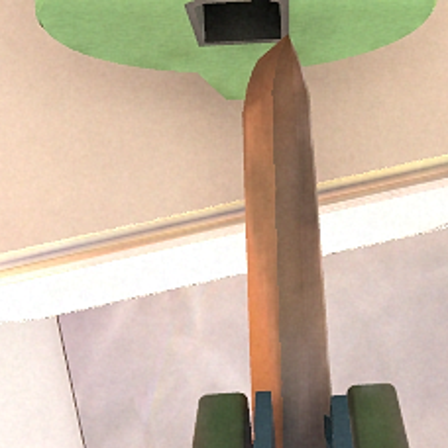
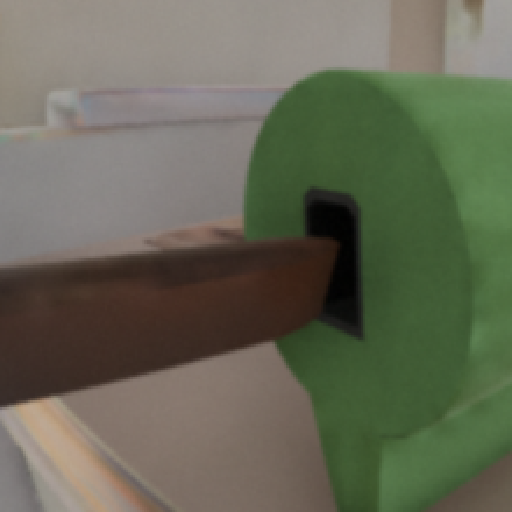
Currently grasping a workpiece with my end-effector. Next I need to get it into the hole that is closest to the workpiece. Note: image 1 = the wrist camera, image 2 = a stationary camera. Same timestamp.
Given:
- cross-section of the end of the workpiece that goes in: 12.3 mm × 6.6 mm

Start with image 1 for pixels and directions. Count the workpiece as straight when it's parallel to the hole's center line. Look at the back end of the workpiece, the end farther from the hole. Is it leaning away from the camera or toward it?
Toward it
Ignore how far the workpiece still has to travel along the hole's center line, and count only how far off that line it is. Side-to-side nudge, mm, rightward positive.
-4.1 mm
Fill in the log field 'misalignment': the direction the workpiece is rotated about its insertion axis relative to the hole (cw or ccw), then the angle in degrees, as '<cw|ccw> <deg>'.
cw 23
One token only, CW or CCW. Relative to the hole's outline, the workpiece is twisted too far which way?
CW
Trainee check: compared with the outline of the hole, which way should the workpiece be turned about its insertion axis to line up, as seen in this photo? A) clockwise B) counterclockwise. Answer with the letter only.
B
